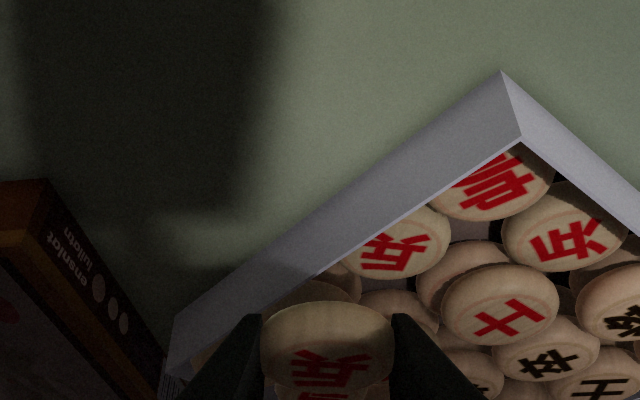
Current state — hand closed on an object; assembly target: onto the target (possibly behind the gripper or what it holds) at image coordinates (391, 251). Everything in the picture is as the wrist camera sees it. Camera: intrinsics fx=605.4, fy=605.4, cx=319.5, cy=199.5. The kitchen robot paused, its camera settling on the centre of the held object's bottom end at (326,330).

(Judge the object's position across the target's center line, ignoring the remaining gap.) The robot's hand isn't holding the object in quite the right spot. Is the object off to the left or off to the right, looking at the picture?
It's off to the left.
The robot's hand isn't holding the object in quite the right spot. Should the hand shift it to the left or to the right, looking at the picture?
It should shift it to the right.
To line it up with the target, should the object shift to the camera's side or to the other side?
the other side
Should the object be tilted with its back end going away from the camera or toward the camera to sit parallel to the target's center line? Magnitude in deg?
0 degrees
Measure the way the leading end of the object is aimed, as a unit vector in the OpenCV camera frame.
[-0.01, -0.75, 0.66]
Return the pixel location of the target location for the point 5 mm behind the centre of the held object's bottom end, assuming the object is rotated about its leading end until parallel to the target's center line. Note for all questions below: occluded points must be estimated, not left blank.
(326,354)
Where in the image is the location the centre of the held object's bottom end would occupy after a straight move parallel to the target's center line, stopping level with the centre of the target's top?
(325,243)
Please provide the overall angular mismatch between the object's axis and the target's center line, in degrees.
0 degrees
